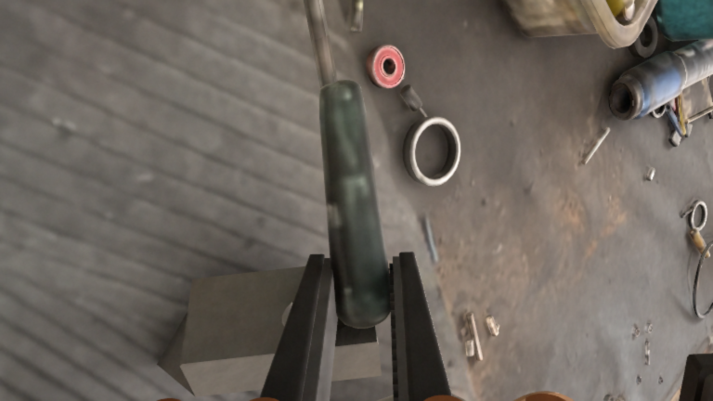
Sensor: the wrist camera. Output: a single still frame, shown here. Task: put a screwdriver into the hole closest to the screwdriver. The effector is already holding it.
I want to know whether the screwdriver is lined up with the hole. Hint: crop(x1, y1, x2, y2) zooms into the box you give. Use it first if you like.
crop(190, 81, 510, 401)
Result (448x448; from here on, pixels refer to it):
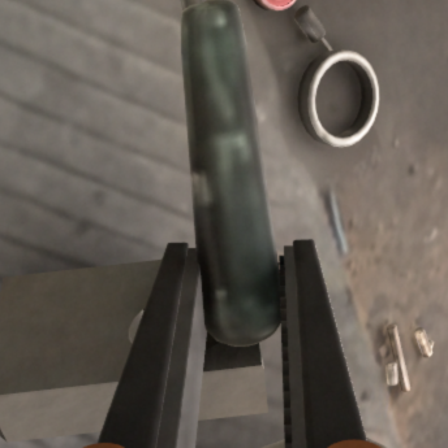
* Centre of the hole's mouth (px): [179, 325]
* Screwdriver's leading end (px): [246, 340]
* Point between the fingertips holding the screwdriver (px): [242, 290]
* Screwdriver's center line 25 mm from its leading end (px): [232, 240]
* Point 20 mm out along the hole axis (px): [168, 268]
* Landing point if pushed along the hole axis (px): [247, 345]
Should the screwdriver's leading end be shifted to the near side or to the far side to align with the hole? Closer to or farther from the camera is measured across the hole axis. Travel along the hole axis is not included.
Far side
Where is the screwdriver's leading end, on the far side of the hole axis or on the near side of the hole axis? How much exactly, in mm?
Near side, 8.4 mm
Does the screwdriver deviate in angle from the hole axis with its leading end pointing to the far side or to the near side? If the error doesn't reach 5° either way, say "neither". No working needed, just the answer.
Near side
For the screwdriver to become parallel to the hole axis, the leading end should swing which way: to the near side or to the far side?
Far side
